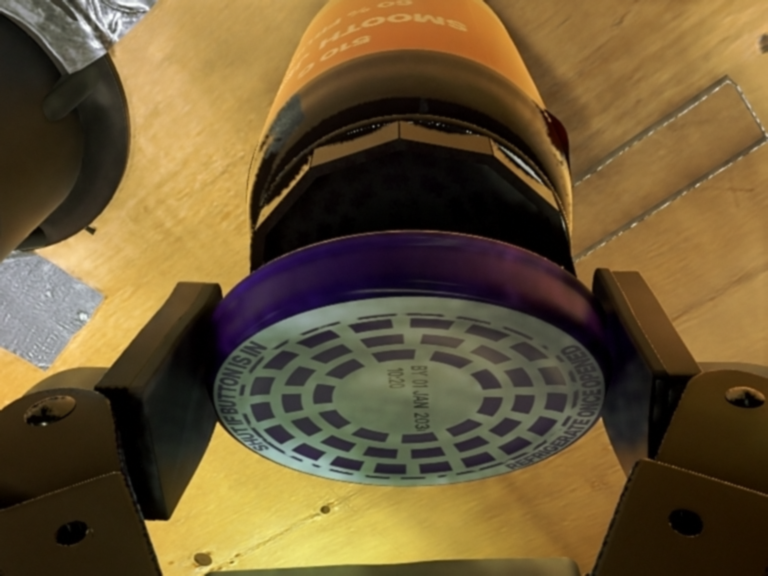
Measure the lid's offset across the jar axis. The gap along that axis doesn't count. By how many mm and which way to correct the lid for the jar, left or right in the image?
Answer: 0.9 mm right
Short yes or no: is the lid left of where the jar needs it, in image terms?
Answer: Yes
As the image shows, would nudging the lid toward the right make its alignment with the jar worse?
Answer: No
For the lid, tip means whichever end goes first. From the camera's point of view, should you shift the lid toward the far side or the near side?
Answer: The near side
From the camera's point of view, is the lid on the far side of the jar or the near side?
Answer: The far side
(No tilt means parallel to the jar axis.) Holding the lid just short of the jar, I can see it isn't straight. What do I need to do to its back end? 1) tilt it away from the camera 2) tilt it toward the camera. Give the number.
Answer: 2
